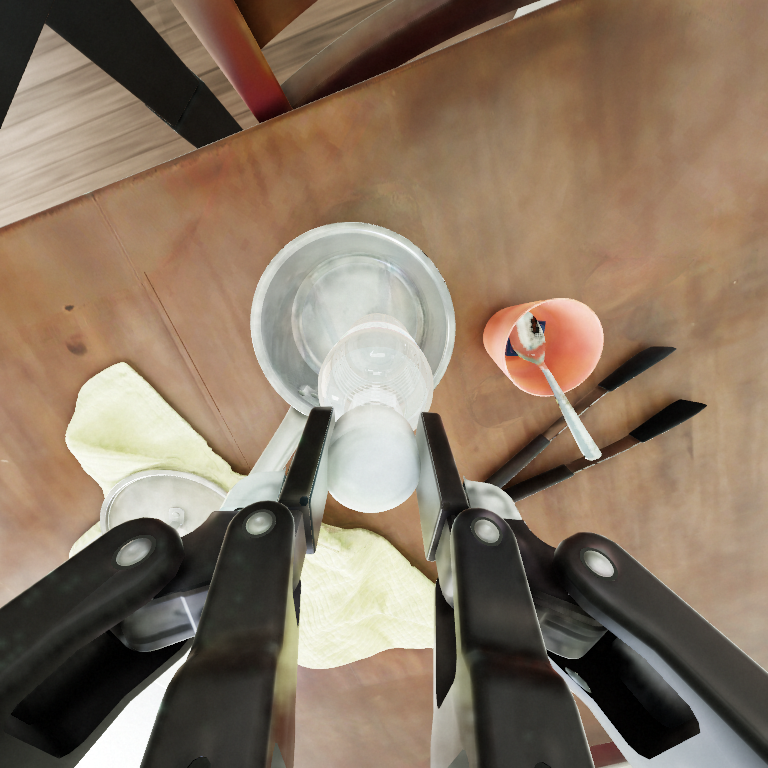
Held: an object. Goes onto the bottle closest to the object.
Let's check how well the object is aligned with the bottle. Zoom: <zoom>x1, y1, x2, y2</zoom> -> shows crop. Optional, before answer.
<zoom>280, 360, 460, 540</zoom>
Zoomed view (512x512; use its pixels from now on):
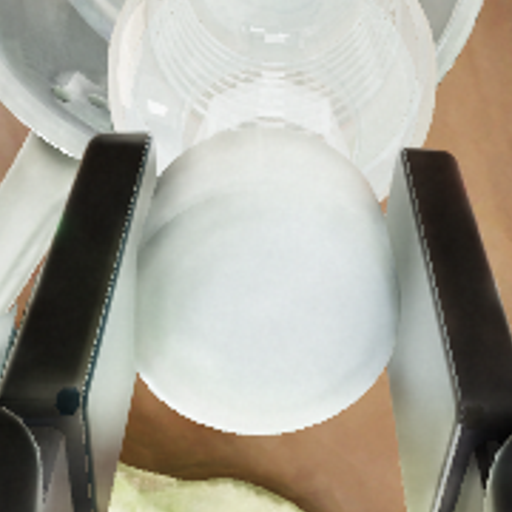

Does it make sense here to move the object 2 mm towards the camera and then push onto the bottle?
No. That move goes the wrong way. Move the object 2 mm away from the camera. Then push it straight on.
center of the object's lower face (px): (261, 242)
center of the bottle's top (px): (268, 185)
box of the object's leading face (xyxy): [136, 125, 385, 351]
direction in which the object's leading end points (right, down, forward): [-0.03, -0.27, 0.96]
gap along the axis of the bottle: 20 mm
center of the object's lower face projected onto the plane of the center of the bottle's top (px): (265, 174)
